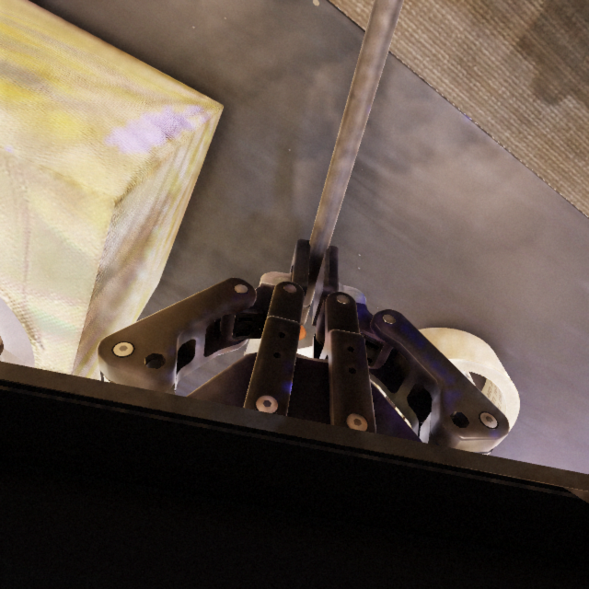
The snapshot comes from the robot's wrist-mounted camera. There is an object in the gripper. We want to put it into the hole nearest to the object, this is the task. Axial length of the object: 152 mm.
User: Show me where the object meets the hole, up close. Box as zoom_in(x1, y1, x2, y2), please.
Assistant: zoom_in(260, 260, 360, 360)
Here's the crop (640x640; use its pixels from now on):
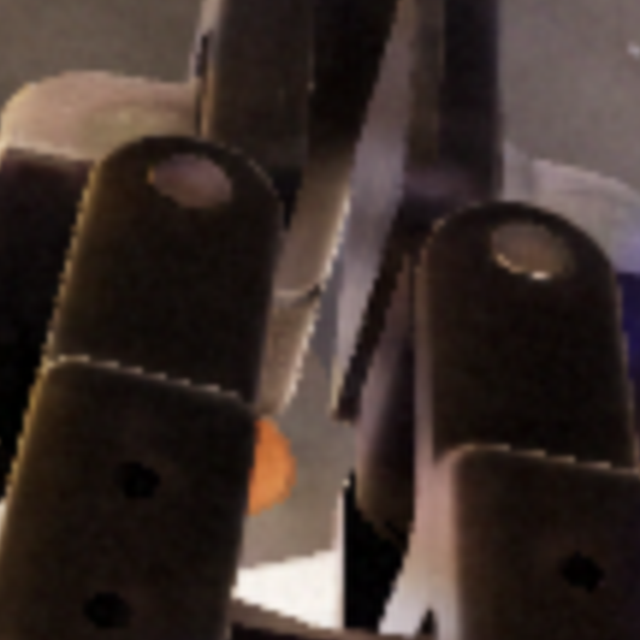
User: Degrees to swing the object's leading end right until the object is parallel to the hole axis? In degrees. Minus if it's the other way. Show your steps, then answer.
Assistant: Leading end at [236, 388]
30 mm back along its center line: [314, 115]
If it were straight, that would be at [348, 142]
The difference has a component of 41.6 px left
At about 13.05 px/mm, that's 41.6 / 13.05 = 3.2 mm
Its rear end leans asin(3.2 / 30) = 6° that way, so its leading end points right
So: -6
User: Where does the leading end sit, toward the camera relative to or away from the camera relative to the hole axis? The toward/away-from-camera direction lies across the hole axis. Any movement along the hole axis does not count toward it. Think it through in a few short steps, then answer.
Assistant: Leading end at [236, 388], hole at [213, 449]
Gap along the axis ≈ 2.7 mm
Pushed straight in, it lands at [226, 408]
Its miss has a component of 42.5 px away from the camera
Scale that way ≈ 8.76 px/mm
Offset = 42.5 / 8.76 = 4.9 mm
So: away
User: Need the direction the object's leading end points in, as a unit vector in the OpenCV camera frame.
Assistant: [-0.20, 0.74, 0.64]
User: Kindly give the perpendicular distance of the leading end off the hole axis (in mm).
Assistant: 4.9 mm
